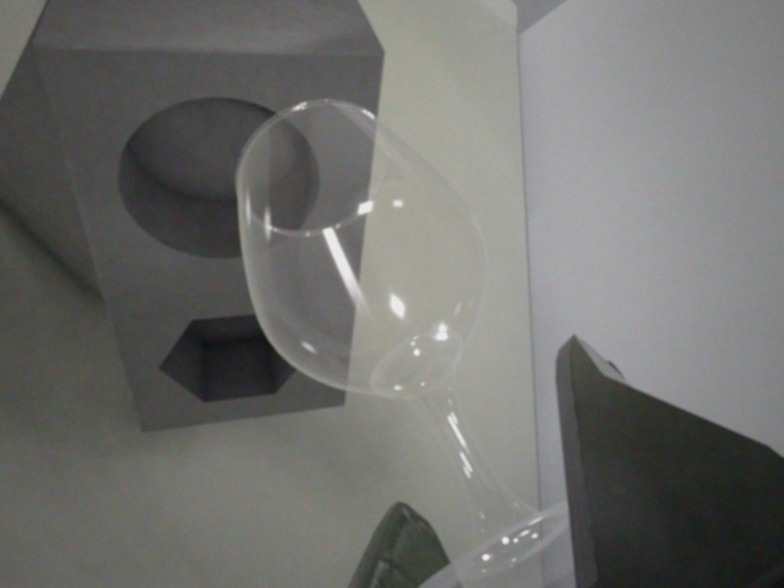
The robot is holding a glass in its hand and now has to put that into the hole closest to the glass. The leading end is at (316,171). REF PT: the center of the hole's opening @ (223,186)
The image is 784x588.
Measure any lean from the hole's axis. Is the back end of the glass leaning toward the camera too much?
No
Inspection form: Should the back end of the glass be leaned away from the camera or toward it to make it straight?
The back end should be leaned 3° toward the camera.
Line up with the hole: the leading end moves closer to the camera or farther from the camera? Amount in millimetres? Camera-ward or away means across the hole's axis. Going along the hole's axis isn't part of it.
Farther, 6 mm
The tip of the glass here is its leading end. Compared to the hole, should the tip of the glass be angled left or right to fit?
Right.
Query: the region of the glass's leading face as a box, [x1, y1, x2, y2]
[235, 98, 391, 233]
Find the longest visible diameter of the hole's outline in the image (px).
203 px
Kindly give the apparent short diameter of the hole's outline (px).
161 px
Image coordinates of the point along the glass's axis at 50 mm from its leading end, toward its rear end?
(383,296)
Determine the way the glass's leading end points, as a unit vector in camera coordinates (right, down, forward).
[-0.40, -0.68, 0.61]
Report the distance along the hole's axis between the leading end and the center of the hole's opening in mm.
8 mm
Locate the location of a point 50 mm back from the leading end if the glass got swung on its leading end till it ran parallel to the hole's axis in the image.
(349,296)
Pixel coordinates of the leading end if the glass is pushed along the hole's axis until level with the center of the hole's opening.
(312,156)
